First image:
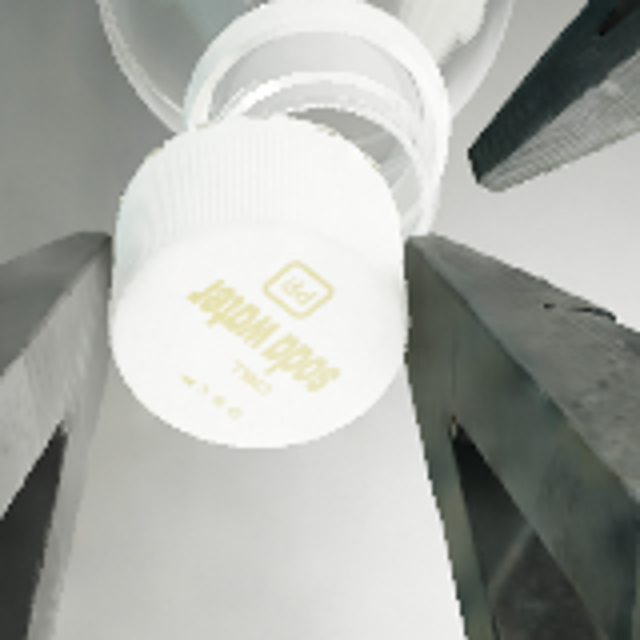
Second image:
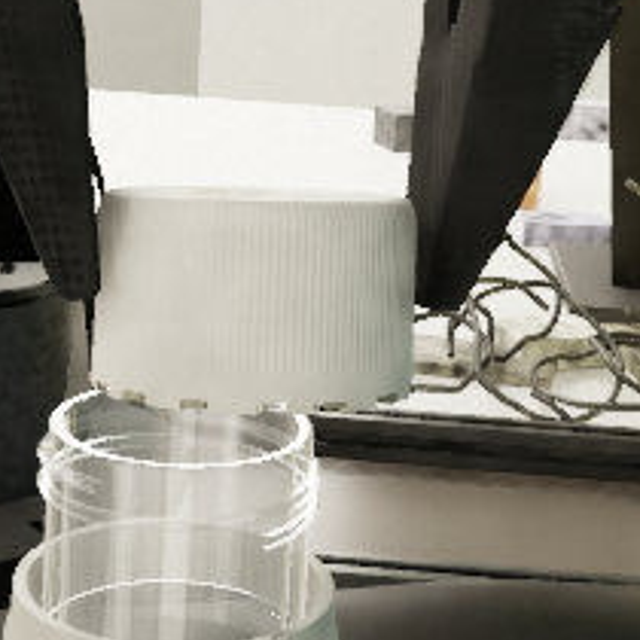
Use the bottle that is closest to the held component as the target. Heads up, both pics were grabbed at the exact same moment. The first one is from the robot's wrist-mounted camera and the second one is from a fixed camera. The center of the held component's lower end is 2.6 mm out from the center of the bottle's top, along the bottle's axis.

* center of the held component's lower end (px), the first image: (258, 235)
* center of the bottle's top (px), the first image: (321, 201)
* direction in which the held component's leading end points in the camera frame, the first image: [-0.01, -0.60, 0.80]
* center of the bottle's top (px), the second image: (182, 421)
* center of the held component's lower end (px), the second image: (252, 386)
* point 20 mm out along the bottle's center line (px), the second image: (191, 210)
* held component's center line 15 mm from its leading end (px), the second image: (256, 228)
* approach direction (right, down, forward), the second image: [-0.06, 0.97, 0.24]
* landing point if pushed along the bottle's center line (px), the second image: (251, 412)
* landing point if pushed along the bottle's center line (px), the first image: (258, 224)
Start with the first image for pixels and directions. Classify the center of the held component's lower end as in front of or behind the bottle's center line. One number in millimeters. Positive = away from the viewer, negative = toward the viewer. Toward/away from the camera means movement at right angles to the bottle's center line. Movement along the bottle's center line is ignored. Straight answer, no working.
+2.6
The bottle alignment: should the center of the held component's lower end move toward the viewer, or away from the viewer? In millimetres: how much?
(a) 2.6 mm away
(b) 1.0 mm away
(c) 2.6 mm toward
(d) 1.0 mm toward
c
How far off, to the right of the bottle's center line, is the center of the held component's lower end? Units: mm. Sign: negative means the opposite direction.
-6.8
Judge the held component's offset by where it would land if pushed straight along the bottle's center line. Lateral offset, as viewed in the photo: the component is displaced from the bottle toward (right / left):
Left
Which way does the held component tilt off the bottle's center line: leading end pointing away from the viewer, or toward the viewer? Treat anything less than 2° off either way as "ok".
toward
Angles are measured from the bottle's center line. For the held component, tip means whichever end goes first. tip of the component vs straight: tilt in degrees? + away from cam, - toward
-8.8°
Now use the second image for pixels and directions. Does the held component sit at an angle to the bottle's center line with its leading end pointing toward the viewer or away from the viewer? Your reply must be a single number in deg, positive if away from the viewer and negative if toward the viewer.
-8.7
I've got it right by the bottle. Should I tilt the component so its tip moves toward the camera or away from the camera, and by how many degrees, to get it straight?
Tip away from the camera, 8.7°
